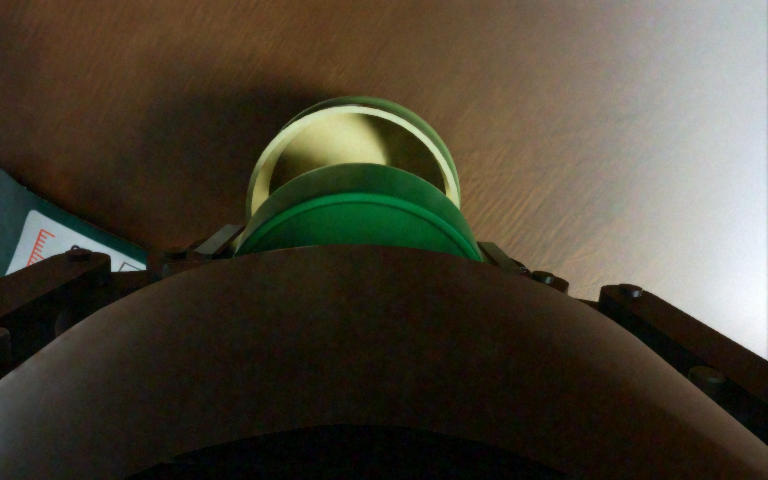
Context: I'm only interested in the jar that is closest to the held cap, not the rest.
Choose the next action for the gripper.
Swing the held cap's back end 2° left and 9° up in the image, pivoting on its leading end. Move the held cap 2.3 mm left and 17.0 mm up in the image. Then push it straight on.
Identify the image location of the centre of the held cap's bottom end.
[359, 281]
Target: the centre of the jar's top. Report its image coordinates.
[352, 216]
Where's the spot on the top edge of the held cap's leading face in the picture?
[357, 162]
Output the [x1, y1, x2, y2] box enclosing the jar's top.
[246, 107, 457, 315]
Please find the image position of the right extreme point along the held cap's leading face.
[480, 279]
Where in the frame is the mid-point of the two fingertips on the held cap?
[359, 264]
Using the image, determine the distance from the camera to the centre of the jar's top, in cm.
15.5 cm
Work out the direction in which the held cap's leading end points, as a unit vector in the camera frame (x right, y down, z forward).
[-0.03, -0.39, 0.92]
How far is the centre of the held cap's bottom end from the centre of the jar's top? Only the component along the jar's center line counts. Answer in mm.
Unclear from nearly end-on: about 5 to 22 mm. A side view would help.
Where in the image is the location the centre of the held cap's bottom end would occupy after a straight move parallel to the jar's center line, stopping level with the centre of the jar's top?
[360, 273]
